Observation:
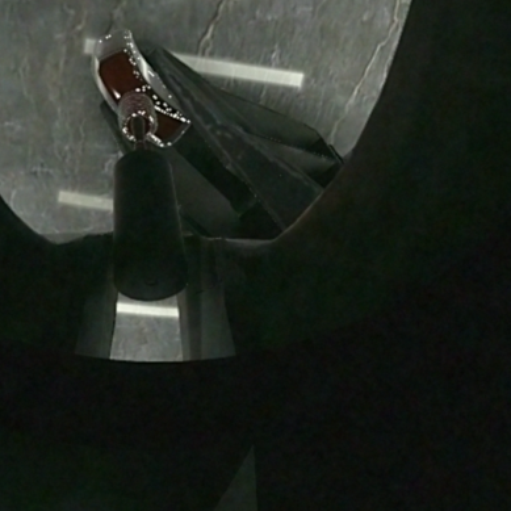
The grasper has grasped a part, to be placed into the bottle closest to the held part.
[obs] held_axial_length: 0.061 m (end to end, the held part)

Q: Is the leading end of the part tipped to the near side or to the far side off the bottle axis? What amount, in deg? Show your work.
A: If it were straight, the part would be seen about 28° from end-on
It's seen about 33° from end-on
Its back end leans 33 - 28 = 5° to the far side, so its leading end points to the near side
Final answer: 5° to the near side
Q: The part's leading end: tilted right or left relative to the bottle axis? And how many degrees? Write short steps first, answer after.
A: Leading end at [137, 120]
50 mm back along its center line: [147, 243]
If it were straight, that would be at [143, 229]
The difference has a component of 3.8 px right
At about 4.72 px/mm, that's 3.8 / 4.72 = 0.8 mm
Its back end leans asin(0.8 / 50) = 1° that way, so its leading end points left
Final answer: 1° left
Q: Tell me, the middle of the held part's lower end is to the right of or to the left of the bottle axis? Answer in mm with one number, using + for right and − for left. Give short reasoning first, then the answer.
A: Leading end at [137, 120], bottle at [138, 126]
Gap along the axis ≈ 1.9 mm
Pushed straight in, it lands at [137, 117]
Its miss has a component of 0.7 px left
Scale that way ≈ 3.28 px/mm
Offset = 0.7 / 3.28 = 0.2 mm
Final answer: -0.2
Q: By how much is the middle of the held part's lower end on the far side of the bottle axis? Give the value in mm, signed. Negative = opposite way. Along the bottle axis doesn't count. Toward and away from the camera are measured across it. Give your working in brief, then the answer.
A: Leading end at [137, 120], bottle at [138, 126]
Gap along the axis ≈ 1.9 mm
Pushed straight in, it lands at [137, 117]
Its miss has a component of 9.2 px to the near side
Scale that way ≈ 2.86 px/mm
Offset = 9.2 / 2.86 = 3.2 mm
Final answer: -3.2
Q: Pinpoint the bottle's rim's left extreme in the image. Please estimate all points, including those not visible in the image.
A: [126, 127]
